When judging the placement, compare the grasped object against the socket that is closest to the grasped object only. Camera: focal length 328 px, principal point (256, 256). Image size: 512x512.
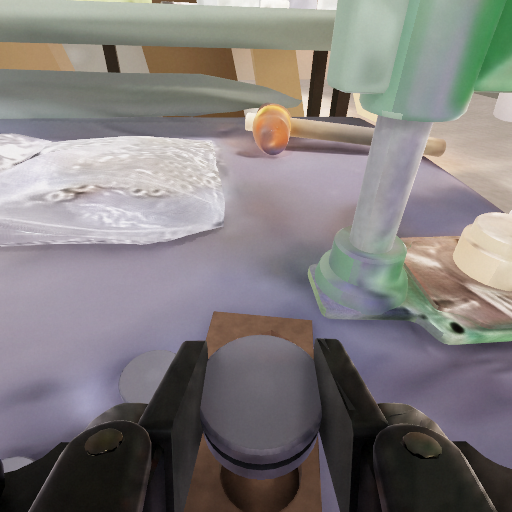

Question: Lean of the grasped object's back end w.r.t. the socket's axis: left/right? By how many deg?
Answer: left, 2 degrees
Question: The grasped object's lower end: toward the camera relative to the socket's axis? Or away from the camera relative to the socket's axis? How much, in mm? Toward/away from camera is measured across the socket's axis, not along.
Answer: toward, 10.6 mm
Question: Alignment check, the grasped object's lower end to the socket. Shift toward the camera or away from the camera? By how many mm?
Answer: away, 10.6 mm
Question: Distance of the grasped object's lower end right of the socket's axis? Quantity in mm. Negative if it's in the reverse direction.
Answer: -1.3
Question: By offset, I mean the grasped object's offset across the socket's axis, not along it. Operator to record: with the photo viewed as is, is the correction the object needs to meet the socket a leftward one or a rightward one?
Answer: Rightward
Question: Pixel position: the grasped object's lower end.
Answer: (260, 415)
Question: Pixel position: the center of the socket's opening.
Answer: (260, 465)
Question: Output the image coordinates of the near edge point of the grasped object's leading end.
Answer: (255, 481)
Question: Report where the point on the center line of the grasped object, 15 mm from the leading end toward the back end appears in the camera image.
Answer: (260, 385)
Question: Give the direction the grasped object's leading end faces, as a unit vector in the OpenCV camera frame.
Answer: [0.01, 0.81, 0.59]
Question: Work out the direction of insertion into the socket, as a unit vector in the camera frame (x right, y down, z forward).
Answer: [-0.03, 0.81, 0.59]
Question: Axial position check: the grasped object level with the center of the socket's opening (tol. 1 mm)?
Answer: no
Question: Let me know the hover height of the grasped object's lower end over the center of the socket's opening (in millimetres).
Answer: 60.3 mm
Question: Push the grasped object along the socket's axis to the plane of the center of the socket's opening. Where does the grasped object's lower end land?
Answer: (255, 494)
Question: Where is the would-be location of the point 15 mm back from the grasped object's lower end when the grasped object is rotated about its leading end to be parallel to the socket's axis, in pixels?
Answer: (262, 385)
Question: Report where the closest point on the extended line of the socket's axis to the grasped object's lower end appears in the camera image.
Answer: (267, 383)
